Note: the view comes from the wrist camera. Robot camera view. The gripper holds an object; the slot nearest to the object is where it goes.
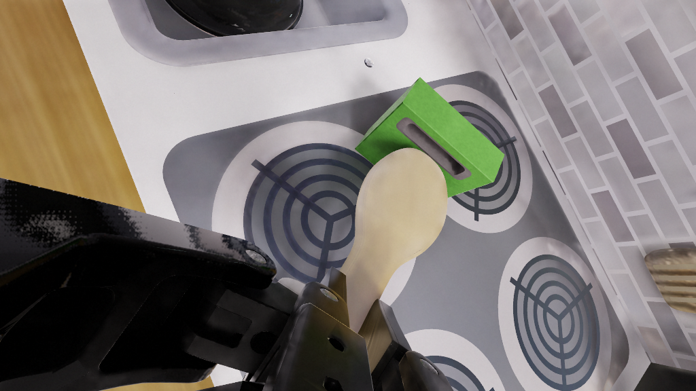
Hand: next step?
Move the object 6.6 mm toward the camera. Then push it straight in.
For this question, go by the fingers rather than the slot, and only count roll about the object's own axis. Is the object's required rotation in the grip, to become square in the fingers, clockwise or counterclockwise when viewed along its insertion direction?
Counterclockwise
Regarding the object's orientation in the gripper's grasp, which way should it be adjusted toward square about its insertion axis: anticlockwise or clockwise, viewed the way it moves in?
Anticlockwise
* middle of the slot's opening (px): [433, 150]
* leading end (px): [428, 158]
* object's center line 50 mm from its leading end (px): [383, 239]
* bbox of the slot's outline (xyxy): [400, 121, 467, 176]
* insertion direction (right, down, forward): [0.51, -0.75, 0.42]
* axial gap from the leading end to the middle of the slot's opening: 0.6 mm
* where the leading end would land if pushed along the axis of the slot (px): [428, 157]
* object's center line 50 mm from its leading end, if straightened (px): [383, 238]
